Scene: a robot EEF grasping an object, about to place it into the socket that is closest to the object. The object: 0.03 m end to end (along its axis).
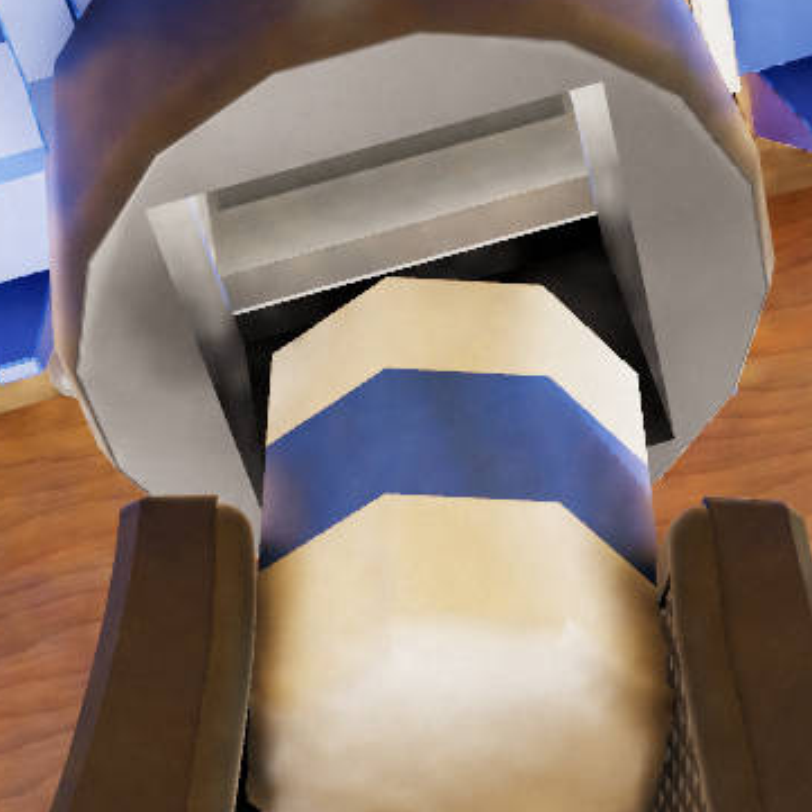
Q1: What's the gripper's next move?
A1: Swing the object's rear end 9° right, pivoting on its leading end. Then slide it straight in.
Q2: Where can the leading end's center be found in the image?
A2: (448, 398)
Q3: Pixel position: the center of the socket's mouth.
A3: (427, 331)
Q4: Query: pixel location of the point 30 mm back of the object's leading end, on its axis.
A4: (457, 784)
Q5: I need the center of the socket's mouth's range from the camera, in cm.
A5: 14.2 cm
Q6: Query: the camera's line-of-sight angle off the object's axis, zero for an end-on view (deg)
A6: 42°
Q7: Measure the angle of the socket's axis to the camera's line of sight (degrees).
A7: 40°
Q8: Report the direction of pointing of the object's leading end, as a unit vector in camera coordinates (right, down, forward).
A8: [0.00, -0.64, 0.76]
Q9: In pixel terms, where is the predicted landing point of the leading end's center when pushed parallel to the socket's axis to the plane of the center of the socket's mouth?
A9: (436, 351)
